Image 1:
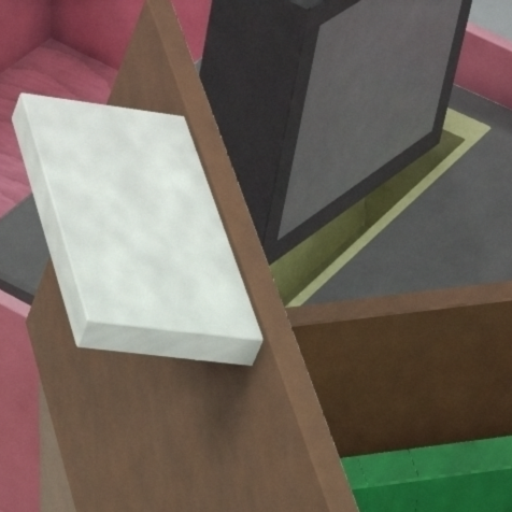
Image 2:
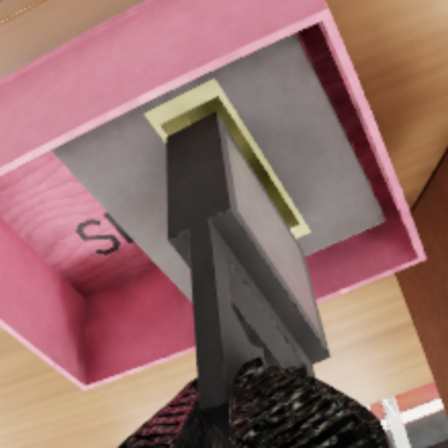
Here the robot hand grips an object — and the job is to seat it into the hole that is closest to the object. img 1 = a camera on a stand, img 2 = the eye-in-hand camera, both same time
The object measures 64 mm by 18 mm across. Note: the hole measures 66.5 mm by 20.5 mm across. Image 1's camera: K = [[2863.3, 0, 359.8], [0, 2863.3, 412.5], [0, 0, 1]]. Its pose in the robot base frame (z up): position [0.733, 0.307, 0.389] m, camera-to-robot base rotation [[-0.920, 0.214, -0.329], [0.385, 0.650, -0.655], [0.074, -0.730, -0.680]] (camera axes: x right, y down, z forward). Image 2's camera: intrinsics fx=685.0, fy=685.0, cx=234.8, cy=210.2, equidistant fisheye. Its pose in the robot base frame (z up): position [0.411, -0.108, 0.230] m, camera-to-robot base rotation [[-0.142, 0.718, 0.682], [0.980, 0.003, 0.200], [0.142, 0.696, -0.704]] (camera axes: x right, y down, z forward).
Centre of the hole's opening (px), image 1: [323, 205]
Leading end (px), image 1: [310, 186]
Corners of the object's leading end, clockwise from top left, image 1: [170, 232], [359, 106], [439, 144], [256, 276]
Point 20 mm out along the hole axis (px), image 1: [331, 117]
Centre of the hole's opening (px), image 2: [235, 178]
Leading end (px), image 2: [238, 197]
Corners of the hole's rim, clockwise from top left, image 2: [159, 124], [218, 95], [300, 224], [250, 246]
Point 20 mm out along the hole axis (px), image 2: [244, 221]
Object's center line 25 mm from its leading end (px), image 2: [246, 243]
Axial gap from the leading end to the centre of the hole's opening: 5.6 mm
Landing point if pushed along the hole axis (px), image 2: [236, 185]
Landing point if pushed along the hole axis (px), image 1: [308, 211]
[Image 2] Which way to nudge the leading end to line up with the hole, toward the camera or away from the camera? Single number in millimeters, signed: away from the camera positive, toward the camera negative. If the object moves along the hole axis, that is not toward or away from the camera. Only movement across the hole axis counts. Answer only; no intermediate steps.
-3.3
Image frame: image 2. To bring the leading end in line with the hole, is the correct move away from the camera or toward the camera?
Toward
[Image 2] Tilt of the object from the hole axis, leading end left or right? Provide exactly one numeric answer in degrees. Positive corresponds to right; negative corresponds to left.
1
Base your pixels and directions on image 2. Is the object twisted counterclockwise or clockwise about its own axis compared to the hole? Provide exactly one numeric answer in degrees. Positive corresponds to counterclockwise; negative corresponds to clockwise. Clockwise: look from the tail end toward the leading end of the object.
1
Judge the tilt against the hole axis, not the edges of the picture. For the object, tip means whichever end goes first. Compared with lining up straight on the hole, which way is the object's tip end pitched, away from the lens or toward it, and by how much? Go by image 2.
Away from the lens, 9°
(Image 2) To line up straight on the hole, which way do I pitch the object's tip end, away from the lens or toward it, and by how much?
Toward the lens, 9°
